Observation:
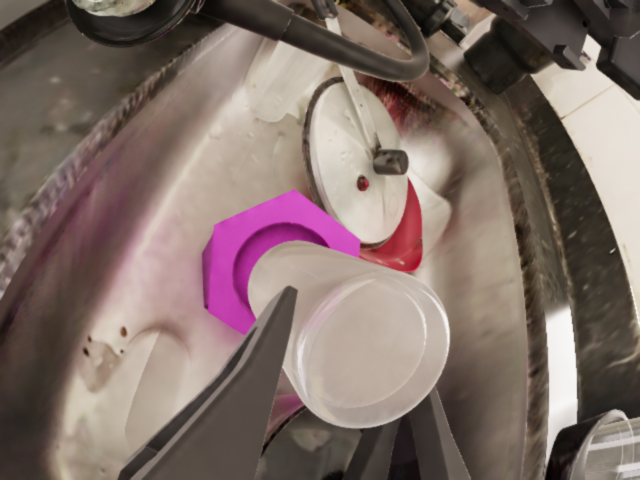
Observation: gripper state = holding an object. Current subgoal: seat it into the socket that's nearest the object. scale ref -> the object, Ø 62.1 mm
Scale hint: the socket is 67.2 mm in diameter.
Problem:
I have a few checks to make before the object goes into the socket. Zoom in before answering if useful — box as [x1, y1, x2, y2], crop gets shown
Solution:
[120, 150, 420, 450]
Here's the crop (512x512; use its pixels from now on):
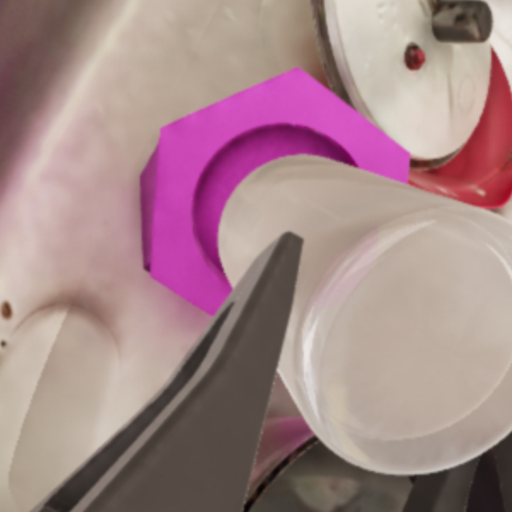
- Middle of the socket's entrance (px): [282, 214]
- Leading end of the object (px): [302, 238]
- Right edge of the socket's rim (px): [370, 211]
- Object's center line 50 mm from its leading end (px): [335, 274]
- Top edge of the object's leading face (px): [301, 154]
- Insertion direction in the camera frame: [-0.25, -0.06, 0.97]
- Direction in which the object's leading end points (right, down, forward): [-0.25, -0.05, 0.97]

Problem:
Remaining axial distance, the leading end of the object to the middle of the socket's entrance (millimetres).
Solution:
Unclear from nearly end-on: about 0 to 7 mm. A side view would help.

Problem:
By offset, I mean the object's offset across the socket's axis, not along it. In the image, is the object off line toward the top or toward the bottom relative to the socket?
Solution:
Toward the bottom

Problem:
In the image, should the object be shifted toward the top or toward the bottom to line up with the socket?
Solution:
Toward the top
